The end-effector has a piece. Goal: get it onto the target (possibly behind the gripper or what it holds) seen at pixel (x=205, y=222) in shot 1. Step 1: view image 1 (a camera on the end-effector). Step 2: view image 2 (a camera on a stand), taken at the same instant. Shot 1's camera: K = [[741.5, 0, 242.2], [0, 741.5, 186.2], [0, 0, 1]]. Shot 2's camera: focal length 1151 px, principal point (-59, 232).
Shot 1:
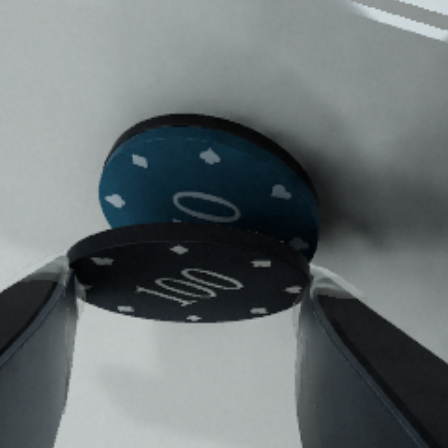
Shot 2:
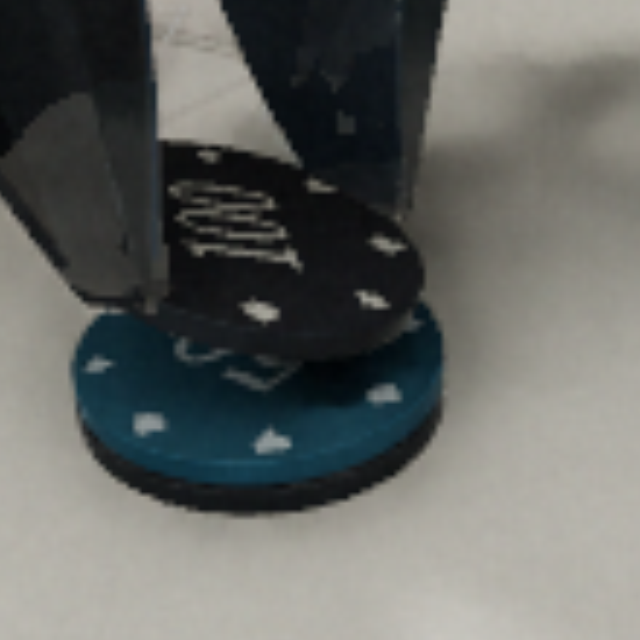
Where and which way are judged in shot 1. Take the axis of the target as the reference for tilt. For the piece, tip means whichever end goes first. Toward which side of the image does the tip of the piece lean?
Left
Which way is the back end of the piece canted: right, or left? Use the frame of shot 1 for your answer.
It's canted right.
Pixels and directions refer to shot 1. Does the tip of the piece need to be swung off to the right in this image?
Yes.
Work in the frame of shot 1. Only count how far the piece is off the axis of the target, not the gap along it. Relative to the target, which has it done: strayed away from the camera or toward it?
toward
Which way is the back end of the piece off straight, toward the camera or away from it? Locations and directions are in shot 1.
Away from the camera, by 13°.
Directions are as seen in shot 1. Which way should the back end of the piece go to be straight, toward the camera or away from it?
Toward the camera, by 13°.
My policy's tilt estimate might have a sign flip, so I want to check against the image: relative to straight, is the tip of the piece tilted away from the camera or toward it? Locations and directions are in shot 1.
The tip is tilted toward the camera.
